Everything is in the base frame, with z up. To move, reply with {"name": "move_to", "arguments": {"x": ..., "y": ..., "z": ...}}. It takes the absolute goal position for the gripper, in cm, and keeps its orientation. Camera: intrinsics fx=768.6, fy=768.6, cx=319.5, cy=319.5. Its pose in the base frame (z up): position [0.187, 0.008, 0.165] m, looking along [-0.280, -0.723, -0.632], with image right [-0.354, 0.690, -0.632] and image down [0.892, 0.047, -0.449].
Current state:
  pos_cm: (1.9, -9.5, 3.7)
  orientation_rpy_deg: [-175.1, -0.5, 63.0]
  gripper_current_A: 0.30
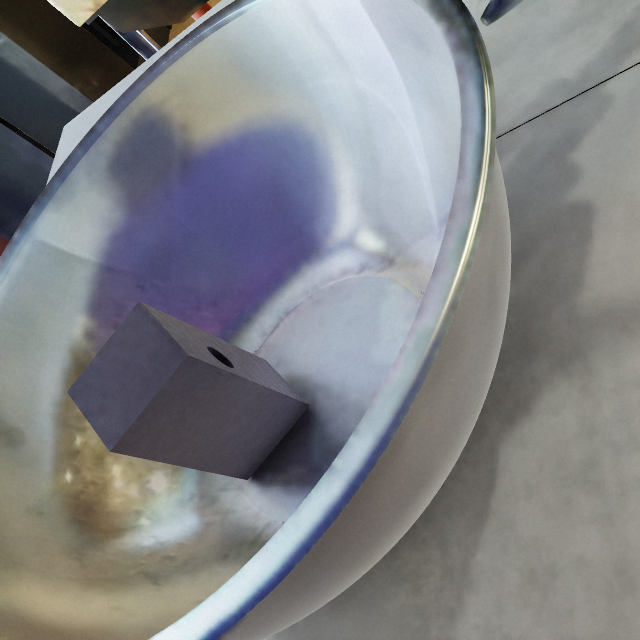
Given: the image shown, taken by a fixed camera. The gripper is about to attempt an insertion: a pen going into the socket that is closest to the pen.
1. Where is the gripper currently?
(1.9, -9.5, 3.7)
